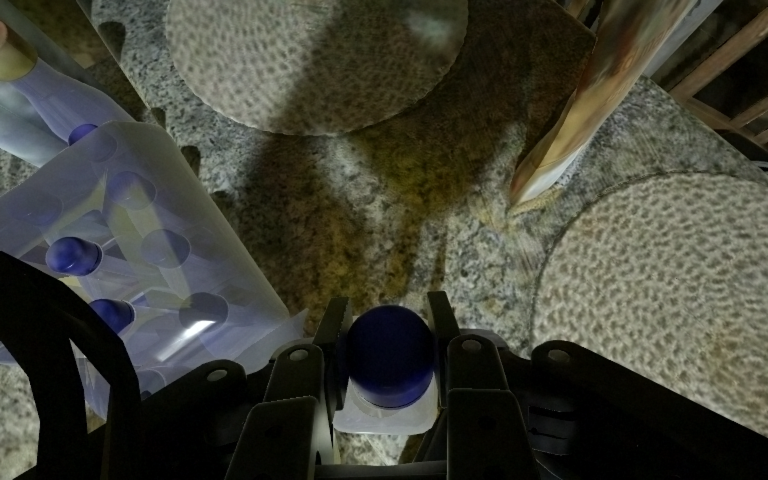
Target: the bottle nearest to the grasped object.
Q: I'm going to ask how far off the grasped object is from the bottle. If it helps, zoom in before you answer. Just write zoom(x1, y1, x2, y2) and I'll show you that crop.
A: zoom(310, 290, 480, 460)
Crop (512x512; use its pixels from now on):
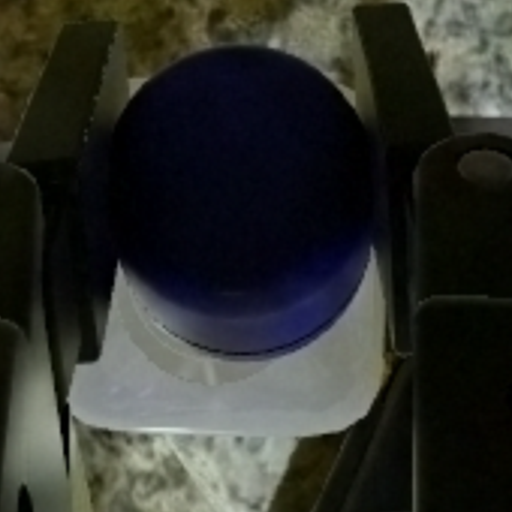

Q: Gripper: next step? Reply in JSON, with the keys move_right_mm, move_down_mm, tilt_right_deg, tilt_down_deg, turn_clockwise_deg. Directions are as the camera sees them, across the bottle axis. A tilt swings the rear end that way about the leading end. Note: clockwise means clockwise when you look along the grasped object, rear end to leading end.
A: {"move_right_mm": -4.3, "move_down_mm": 7.3, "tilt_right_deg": 4, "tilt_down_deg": 23, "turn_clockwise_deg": 0}

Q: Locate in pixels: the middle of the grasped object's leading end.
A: [245, 224]

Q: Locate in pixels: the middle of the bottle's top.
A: [211, 275]

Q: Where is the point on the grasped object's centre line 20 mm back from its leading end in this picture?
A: [233, 158]

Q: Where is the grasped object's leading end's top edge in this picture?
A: [248, 105]

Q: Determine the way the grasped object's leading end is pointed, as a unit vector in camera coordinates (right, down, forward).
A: [0.08, 0.64, 0.77]

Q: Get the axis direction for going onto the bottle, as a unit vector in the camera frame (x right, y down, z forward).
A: [0.00, 0.29, 0.96]

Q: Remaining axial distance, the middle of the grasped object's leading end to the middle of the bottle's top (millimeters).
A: Hard to tell when looking along the axis: probably 5 to 20 mm. A look from the side would help.

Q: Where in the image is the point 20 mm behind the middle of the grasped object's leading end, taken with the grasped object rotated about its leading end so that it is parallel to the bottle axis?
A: [249, 238]

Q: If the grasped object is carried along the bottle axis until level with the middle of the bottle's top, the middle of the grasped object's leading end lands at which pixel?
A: [244, 216]

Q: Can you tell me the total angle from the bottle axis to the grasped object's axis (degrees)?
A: 23.5°
